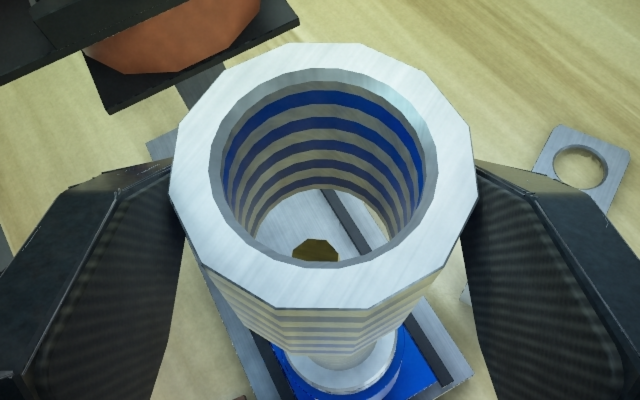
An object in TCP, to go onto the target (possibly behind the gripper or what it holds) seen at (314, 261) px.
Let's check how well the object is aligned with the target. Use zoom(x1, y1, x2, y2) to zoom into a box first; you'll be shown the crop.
zoom(190, 80, 480, 370)
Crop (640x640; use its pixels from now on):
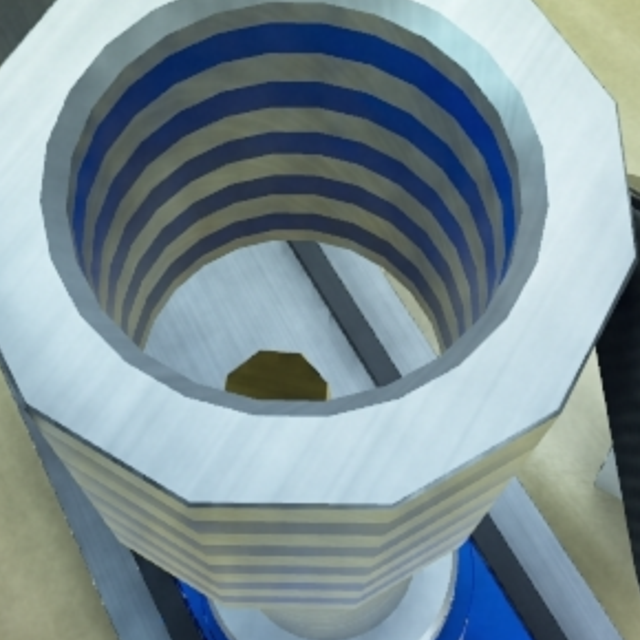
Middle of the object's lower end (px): [292, 381]
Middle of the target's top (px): [274, 399]
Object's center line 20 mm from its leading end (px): [292, 308]
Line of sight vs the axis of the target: 21 degrees
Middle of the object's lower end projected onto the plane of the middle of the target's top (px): [296, 396]
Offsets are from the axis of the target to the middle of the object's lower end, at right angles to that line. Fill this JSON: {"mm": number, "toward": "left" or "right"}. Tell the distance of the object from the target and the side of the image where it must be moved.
{"mm": 2.4, "toward": "left"}
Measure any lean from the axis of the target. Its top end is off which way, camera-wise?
Toward the camera.
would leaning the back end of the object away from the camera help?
yes
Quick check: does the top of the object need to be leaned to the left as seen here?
Yes.
